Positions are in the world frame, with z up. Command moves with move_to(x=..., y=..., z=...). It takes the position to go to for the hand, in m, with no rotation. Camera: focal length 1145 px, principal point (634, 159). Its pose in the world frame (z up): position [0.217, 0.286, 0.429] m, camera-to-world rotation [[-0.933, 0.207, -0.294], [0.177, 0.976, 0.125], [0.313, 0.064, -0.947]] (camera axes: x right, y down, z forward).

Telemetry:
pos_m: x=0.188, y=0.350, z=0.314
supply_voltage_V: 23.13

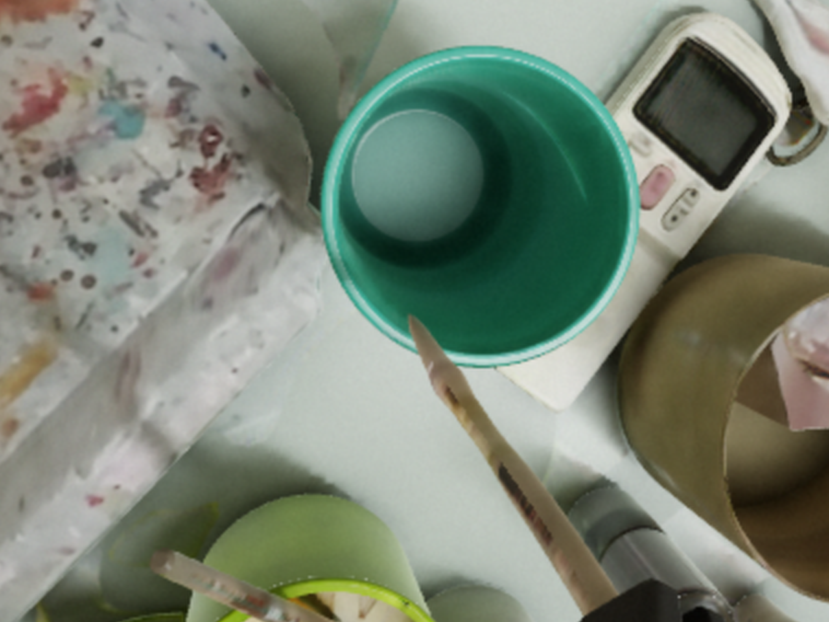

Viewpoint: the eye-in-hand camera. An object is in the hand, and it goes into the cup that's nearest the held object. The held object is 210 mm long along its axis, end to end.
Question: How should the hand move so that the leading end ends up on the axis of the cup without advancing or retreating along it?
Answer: move_to(x=0.162, y=0.328, z=0.314)

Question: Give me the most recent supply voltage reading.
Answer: 23.13 V
